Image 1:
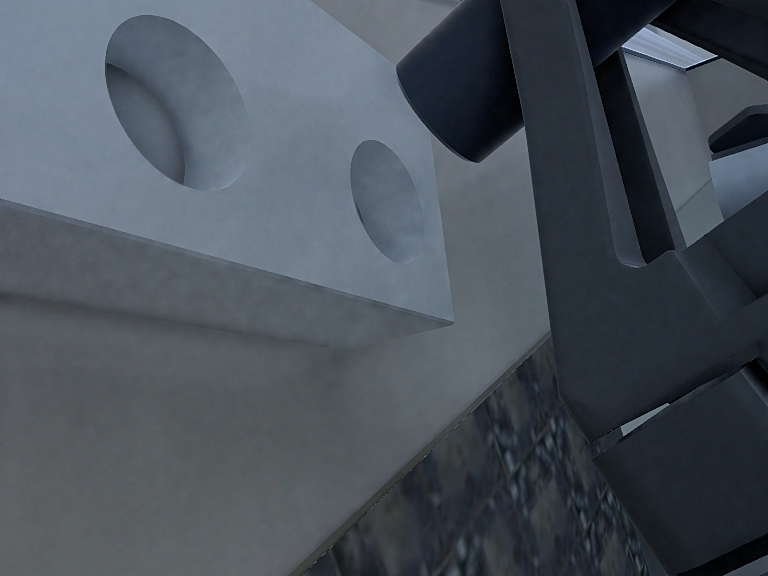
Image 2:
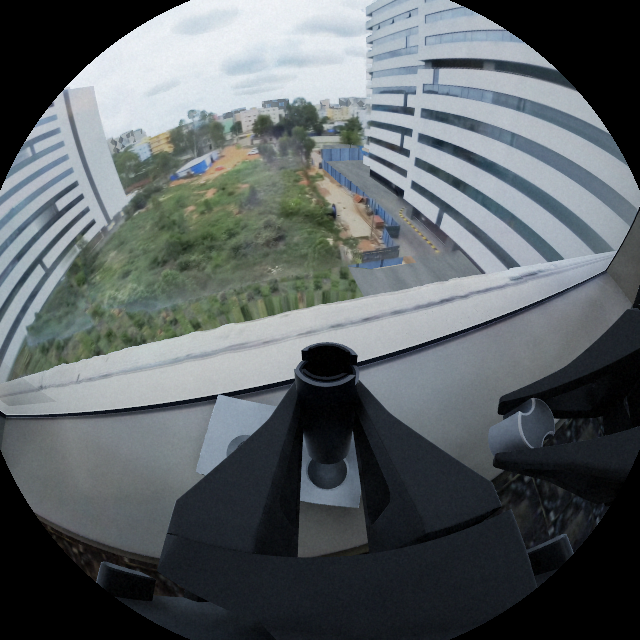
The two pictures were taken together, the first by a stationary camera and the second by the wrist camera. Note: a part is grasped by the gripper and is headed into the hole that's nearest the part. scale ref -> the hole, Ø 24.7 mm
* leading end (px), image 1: (437, 115)
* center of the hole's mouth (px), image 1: (389, 201)
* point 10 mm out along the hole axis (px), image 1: (434, 185)
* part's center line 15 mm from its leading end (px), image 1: (500, 58)
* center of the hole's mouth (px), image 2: (327, 469)
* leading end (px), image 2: (328, 445)
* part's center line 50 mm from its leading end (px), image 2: (327, 382)
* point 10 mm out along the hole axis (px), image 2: (327, 468)
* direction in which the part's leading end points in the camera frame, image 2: [0.03, 0.85, 0.52]
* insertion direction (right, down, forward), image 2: [0.03, 0.63, 0.78]
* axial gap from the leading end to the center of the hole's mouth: 13.3 mm
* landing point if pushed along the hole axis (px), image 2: (328, 448)
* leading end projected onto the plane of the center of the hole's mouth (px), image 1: (379, 139)
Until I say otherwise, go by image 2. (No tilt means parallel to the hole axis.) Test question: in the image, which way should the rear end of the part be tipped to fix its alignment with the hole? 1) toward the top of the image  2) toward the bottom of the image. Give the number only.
2
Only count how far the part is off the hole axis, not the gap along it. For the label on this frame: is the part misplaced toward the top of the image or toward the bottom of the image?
Top
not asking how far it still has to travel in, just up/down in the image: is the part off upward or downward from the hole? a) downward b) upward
b
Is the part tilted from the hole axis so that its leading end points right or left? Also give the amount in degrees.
0°
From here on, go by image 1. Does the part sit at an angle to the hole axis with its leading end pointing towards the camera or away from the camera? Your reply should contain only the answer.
towards
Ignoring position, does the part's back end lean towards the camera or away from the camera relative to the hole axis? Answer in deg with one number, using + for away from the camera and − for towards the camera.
7
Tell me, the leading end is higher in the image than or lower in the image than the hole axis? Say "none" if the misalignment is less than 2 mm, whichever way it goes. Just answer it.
higher
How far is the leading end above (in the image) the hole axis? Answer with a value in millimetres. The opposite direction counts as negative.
11.7
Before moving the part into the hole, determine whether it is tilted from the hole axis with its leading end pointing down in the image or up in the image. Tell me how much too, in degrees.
down, 19°
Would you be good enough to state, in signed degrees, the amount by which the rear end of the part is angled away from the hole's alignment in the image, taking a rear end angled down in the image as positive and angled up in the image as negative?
-19°
